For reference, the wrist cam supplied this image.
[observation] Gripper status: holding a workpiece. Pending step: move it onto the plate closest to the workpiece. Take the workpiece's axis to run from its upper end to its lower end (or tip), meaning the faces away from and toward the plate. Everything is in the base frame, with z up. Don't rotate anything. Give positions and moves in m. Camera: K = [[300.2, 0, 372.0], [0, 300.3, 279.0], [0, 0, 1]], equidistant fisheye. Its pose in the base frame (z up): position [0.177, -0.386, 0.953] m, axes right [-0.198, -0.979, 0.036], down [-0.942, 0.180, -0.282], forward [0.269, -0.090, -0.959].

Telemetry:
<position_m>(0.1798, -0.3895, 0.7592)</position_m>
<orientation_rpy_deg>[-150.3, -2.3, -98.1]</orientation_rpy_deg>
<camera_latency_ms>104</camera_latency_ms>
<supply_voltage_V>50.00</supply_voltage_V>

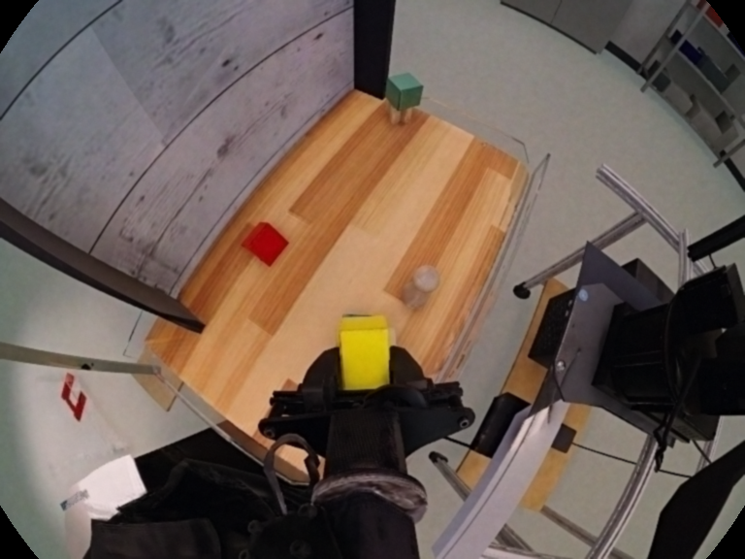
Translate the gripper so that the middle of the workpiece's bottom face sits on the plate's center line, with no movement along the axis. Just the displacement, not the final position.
(0.0002, -0.0008, 0.0000)
